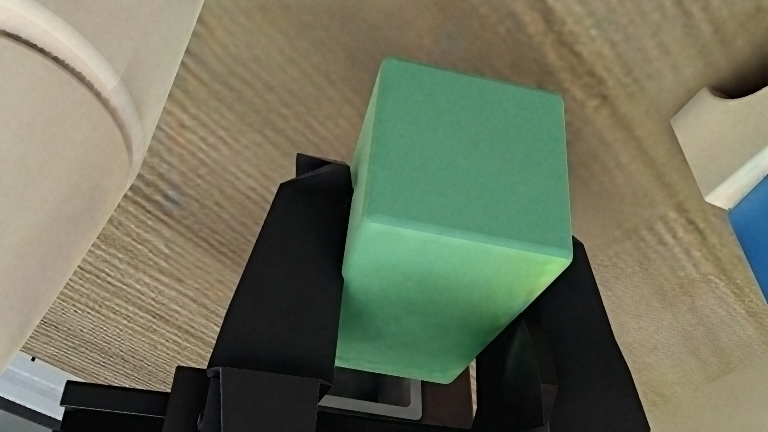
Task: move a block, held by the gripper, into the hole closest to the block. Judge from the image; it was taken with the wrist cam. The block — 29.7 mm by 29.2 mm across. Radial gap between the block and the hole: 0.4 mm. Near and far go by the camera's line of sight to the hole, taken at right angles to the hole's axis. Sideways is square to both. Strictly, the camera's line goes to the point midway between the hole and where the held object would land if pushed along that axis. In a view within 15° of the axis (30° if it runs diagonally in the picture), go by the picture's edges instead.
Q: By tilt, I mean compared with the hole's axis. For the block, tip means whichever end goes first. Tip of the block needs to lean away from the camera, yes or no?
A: No

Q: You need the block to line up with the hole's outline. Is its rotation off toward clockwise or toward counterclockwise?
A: It's off toward clockwise.

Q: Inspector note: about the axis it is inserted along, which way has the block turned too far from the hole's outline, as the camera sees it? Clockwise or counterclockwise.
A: clockwise

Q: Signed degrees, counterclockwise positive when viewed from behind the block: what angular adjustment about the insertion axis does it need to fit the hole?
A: +2

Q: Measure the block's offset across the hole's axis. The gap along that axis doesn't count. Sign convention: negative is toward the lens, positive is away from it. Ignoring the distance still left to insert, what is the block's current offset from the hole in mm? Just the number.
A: -8.8
